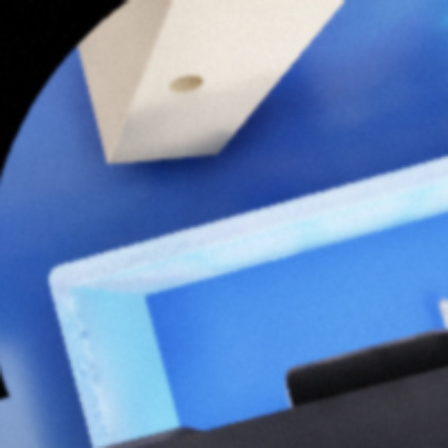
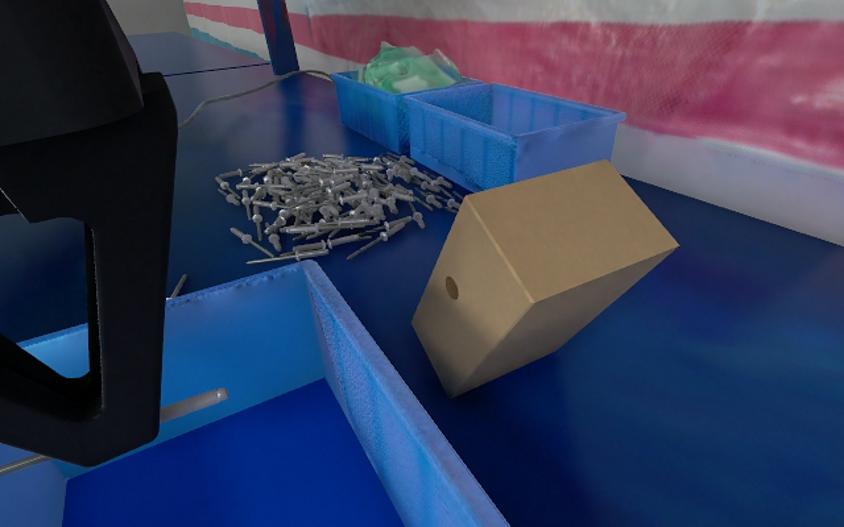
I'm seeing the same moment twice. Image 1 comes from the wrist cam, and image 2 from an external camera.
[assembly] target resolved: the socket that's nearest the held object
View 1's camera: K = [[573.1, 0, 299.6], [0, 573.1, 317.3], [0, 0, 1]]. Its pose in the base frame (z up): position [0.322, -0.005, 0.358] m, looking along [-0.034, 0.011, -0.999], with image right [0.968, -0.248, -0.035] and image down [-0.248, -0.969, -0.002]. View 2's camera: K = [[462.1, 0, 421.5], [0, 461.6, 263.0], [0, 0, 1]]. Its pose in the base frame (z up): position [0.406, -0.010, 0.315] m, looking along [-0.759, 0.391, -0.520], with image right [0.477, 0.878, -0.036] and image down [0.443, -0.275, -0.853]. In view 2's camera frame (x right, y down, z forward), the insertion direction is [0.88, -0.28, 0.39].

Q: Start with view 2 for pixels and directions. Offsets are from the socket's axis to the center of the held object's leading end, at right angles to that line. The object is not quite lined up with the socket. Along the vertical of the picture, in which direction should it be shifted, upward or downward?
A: Upward
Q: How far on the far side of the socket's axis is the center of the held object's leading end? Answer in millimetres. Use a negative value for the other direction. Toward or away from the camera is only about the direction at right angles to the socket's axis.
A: -2.8
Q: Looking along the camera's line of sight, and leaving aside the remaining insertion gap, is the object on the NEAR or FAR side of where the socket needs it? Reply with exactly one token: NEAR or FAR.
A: NEAR
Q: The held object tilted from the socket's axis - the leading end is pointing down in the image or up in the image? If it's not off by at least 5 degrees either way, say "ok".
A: ok
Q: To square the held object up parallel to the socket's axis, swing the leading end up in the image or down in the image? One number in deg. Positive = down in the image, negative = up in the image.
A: -1
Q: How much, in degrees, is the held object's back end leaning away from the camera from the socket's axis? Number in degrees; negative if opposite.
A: -1
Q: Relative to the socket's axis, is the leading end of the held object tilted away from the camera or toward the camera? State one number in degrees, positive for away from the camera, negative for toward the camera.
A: 1
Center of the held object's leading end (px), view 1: (290, 377)
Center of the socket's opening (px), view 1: (186, 84)
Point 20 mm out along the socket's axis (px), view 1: (208, 173)
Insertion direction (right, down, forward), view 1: [-0.25, -0.97, 0.01]
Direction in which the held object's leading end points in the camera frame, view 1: [-0.24, -0.97, 0.03]
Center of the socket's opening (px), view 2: (451, 288)
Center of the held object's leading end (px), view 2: (228, 391)
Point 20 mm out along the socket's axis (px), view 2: (392, 308)
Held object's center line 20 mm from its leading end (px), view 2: (135, 424)
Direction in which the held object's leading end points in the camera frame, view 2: [0.88, -0.26, 0.40]
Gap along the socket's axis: 67.1 mm
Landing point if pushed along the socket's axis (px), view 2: (462, 305)
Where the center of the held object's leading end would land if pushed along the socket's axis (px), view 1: (215, 82)
